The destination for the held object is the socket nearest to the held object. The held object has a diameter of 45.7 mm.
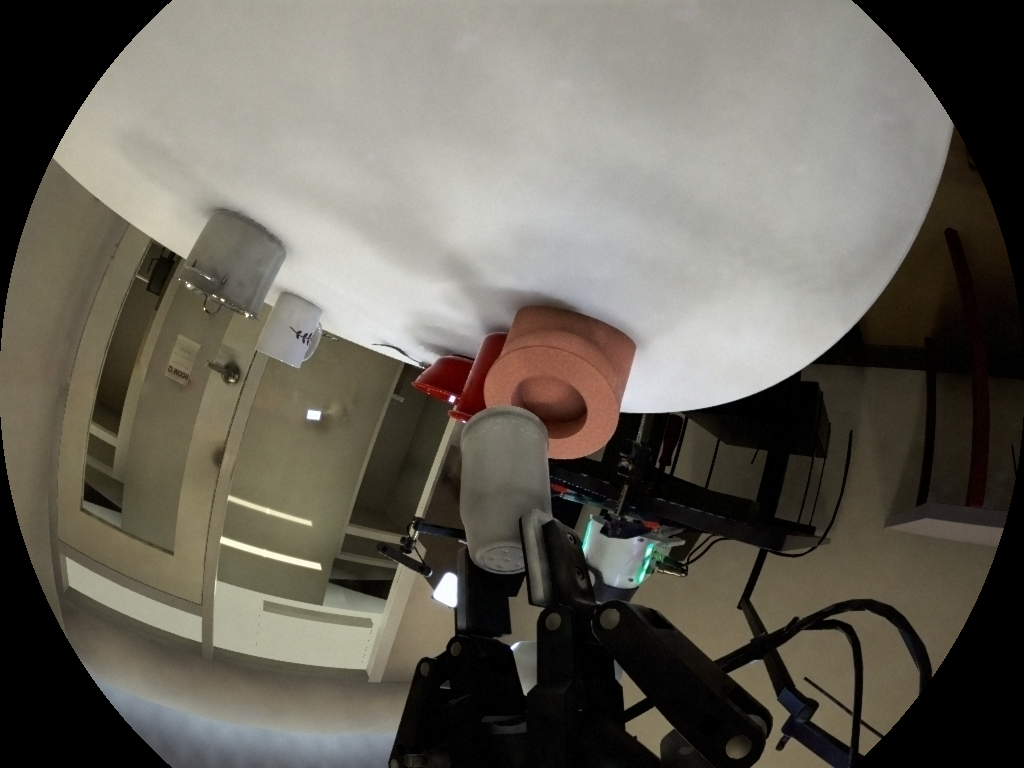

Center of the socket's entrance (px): (548,408)
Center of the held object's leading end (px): (504,440)
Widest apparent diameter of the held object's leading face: 87 px
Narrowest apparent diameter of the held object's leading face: 67 px
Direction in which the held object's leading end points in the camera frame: [-0.02, -0.50, 0.87]
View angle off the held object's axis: 39°
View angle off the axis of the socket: 41°
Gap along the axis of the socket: 43 mm
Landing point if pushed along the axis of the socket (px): (529,395)
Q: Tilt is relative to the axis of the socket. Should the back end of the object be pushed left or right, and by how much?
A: Left, 18°
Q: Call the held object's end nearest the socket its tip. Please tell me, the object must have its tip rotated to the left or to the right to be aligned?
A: To the right.
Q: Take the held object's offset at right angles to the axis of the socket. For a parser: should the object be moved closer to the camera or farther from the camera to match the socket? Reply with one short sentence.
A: It should be moved farther from the camera.
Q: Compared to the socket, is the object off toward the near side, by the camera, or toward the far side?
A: Toward the near side, 3 mm.
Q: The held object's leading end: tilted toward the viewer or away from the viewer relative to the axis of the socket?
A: Away
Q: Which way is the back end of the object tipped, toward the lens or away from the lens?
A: Toward the lens
